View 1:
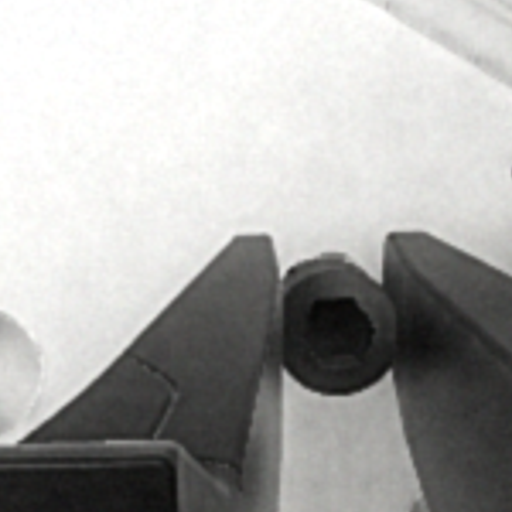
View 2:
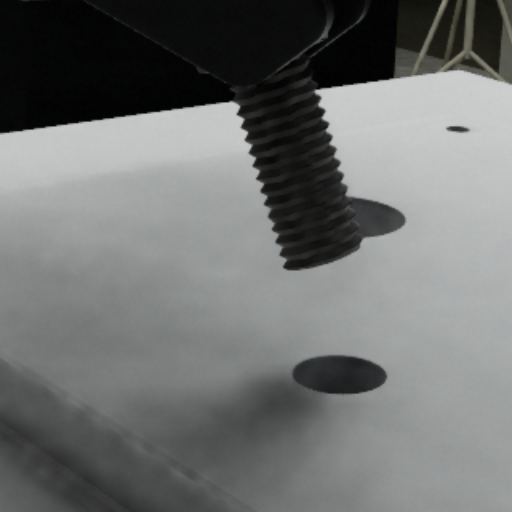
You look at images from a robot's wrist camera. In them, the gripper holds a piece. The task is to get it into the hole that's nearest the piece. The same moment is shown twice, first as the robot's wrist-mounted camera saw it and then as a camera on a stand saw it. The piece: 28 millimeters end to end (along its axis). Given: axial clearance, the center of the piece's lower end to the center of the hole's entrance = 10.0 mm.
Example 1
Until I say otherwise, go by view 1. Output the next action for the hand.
Swing the piece's tail end 3° right and 20° up in the image, pivoting on its bottom. Move the piece 5 mm right and 3 mm up in the image. Then push it straight in.
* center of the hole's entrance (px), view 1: (335, 283)
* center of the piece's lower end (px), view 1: (311, 291)
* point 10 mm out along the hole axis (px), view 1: (347, 266)
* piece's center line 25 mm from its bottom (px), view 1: (334, 326)
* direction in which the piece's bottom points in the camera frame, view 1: [0.03, 0.01, 1.00]
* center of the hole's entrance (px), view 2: (339, 373)
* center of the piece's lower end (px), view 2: (324, 256)
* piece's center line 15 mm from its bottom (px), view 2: (280, 108)
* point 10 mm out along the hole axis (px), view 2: (344, 275)
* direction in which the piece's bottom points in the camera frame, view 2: [0.26, 0.94, 0.20]
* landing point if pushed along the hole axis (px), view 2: (319, 351)
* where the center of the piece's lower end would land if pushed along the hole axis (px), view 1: (301, 306)
